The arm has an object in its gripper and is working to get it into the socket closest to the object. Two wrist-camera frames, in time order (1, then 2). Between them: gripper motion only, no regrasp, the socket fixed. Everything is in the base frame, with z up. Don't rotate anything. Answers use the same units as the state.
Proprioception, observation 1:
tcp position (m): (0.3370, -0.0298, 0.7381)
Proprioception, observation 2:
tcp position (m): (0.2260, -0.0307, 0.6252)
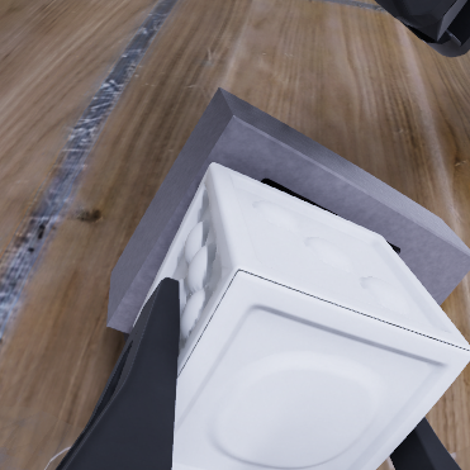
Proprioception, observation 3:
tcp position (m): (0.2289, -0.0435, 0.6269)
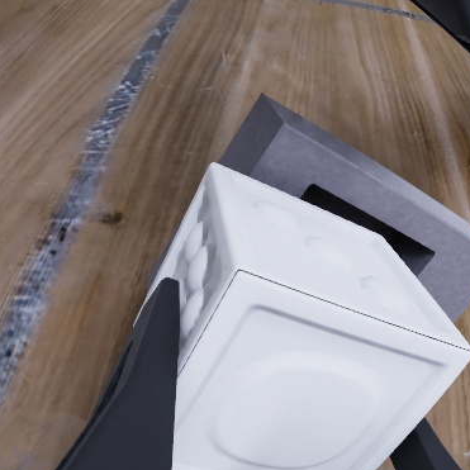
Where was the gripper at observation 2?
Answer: (0.2260, -0.0307, 0.6252)
